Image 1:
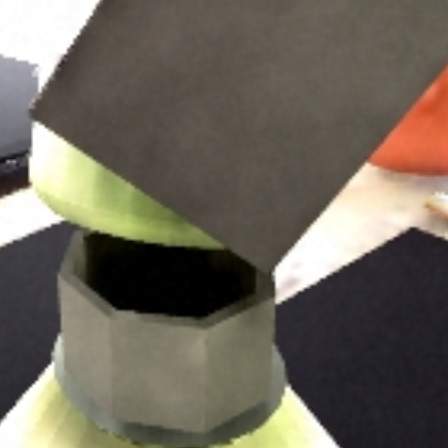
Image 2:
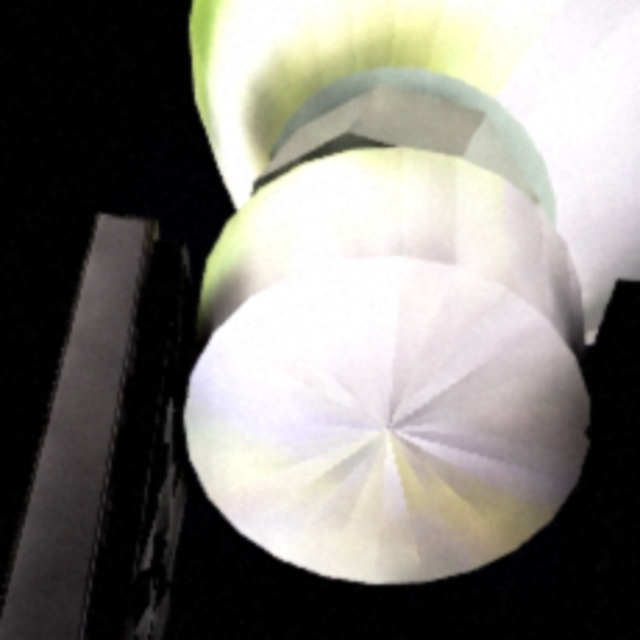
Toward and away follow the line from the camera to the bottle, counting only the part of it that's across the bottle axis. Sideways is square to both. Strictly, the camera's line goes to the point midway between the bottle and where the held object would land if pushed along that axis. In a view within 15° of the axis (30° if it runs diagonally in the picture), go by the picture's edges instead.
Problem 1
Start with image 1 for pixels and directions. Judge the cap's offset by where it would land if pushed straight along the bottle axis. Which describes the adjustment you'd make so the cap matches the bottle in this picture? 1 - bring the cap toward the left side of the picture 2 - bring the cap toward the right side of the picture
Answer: 2

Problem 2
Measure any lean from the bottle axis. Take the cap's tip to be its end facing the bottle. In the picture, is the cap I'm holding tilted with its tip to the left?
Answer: Yes

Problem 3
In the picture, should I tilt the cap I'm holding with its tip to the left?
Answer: No

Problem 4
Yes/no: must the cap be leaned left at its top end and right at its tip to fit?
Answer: yes

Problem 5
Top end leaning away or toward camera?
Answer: away

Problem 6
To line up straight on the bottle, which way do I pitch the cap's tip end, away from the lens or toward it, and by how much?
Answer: Away from the lens, 13°

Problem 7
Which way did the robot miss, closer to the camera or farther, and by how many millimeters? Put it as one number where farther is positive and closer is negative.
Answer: +2.8 mm
